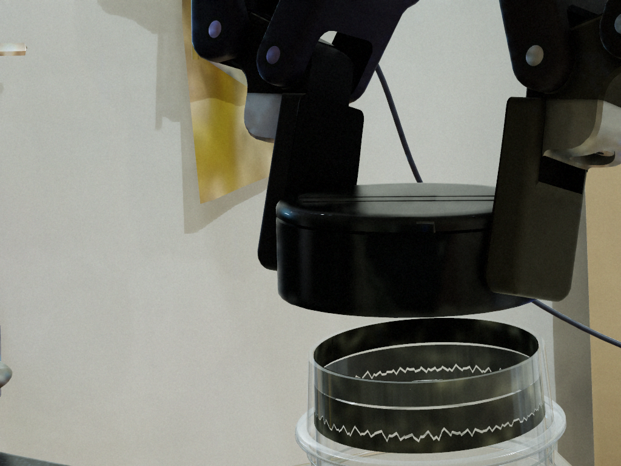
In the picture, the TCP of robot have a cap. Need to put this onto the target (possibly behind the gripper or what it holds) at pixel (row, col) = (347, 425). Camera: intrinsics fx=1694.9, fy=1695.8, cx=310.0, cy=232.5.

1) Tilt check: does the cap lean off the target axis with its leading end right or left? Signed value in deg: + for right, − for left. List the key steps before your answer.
Leading end at x=410, y=291
10 mm back along its center line: x=409, y=243
If it were straight, that would be at x=407, y=244
The difference has a component of 2.1 px right
At about 4.89 px/mm, that's 2.1 / 4.89 = 0.4 mm
Its upper end leans asin(0.4 / 10) = 2° that way, so its leading end points left
Answer: -2

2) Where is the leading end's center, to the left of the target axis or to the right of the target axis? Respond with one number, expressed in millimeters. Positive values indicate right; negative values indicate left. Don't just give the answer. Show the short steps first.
Leading end at x=410, y=291, target at x=425, y=347
Gap along the axis ≈ 10.7 mm
Pushed straight on, it lands at x=413, y=341
Its miss has a component of 11.9 px left
Scale that way ≈ 4.87 px/mm
Offset = 11.9 / 4.87 = 2.4 mm
Answer: -2.4

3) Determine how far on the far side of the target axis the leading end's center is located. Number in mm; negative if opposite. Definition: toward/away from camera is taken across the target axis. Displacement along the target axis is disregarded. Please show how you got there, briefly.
Leading end at x=410, y=291, target at x=425, y=347
Gap along the axis ≈ 10.7 mm
Pushed straight on, it lands at x=413, y=341
Its miss has a component of 6.6 px to the far side
Scale that way ≈ 1.34 px/mm
Offset = 6.6 / 1.34 = 4.9 mm
Answer: +4.9

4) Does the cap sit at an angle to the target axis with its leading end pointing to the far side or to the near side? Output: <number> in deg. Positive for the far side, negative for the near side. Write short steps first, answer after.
If it were straight, the cap would be seen about 76° from end-on
It's seen about 79° from end-on
Its upper end leans 79 - 76 = 3° to the far side, so its leading end points to the near side
Answer: -3
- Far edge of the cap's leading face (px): x=409, y=268
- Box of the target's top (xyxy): [308, 316, 545, 383]
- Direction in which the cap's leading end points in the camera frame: [0.02, 0.99, 0.15]
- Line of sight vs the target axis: 74°
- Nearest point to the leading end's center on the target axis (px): x=422, y=296
